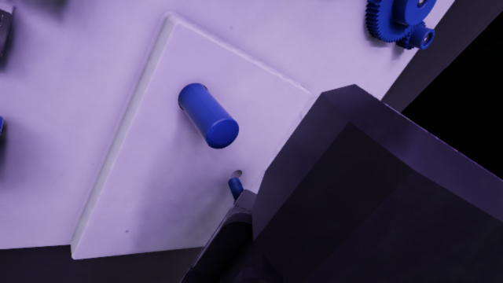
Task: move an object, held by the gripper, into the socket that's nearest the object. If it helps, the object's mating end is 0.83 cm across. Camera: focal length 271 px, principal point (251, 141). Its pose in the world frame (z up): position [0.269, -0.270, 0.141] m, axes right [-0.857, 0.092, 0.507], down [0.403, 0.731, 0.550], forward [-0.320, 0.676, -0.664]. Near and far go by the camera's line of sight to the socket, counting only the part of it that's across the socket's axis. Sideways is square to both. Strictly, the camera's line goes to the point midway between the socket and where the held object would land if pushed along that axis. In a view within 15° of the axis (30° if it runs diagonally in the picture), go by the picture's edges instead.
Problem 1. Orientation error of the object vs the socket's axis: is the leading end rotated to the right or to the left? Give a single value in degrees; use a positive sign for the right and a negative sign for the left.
+8
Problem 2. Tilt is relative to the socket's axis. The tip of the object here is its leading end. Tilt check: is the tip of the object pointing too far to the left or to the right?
right
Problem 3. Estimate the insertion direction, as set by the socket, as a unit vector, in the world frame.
[0.00, 0.00, -1.00]
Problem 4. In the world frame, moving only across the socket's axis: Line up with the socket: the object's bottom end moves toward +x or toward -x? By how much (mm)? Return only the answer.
-x, 5.4 mm
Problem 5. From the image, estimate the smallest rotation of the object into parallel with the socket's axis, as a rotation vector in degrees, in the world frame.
[-5, -10, 0]
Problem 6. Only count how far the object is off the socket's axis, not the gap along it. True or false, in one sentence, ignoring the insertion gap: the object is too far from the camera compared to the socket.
False, it is not too far from the camera.
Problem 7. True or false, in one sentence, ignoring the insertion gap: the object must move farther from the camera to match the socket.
True, it must move farther from the camera.
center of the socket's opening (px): (236, 175)
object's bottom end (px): (233, 181)
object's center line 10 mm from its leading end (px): (238, 191)
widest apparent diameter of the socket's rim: 13 px
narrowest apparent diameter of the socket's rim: 8 px
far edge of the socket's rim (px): (238, 178)
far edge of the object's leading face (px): (236, 185)
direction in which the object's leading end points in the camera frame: [-0.34, -0.54, 0.77]
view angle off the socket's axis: 52°
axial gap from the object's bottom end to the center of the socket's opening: 7.0 mm
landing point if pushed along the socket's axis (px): (229, 175)
